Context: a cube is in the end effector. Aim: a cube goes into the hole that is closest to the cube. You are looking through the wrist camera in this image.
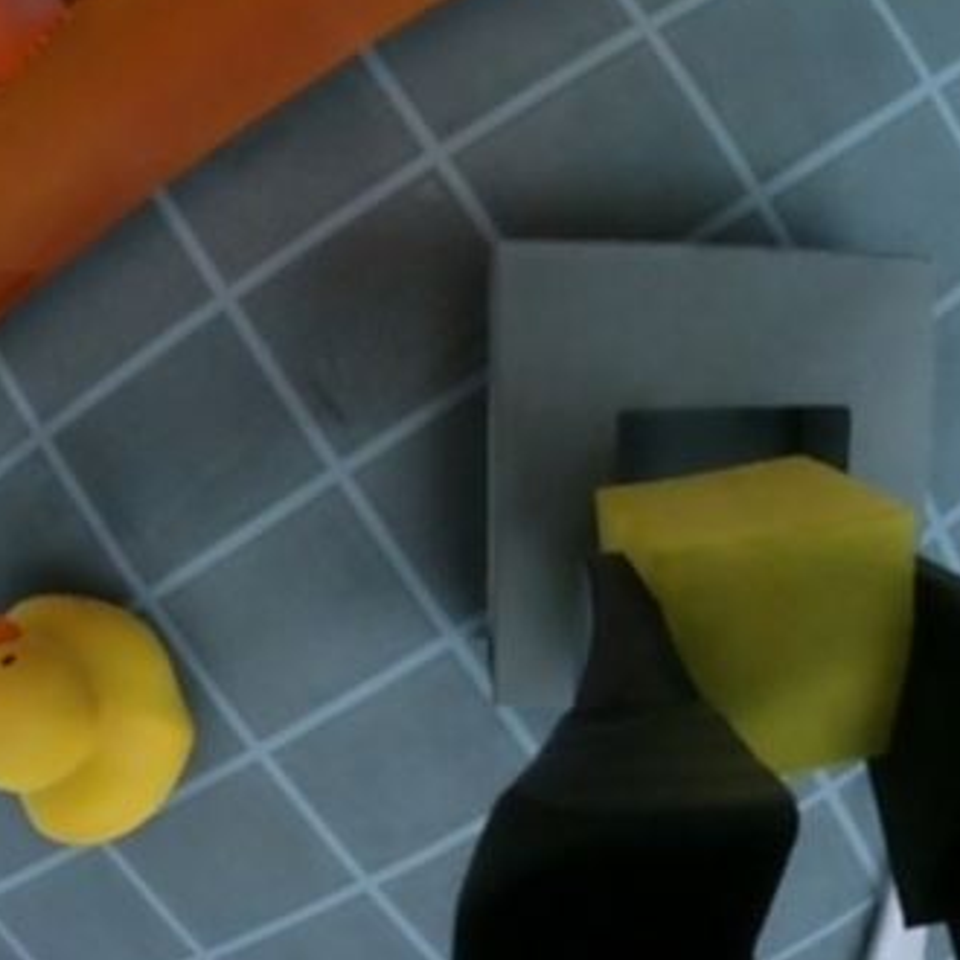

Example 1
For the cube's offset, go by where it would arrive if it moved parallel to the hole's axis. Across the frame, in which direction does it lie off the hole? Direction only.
left
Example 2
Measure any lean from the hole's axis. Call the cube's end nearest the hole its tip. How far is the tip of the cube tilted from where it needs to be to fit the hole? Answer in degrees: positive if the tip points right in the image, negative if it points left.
-2°
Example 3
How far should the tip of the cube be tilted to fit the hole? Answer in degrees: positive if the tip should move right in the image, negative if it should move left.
+2°
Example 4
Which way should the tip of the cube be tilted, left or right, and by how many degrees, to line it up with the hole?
Right, 2 degrees
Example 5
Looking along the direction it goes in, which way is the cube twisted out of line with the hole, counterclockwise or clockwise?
It's twisted 7° counterclockwise out of line.
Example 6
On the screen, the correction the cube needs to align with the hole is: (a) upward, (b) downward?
(a) upward
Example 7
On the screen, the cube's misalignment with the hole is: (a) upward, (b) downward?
(b) downward
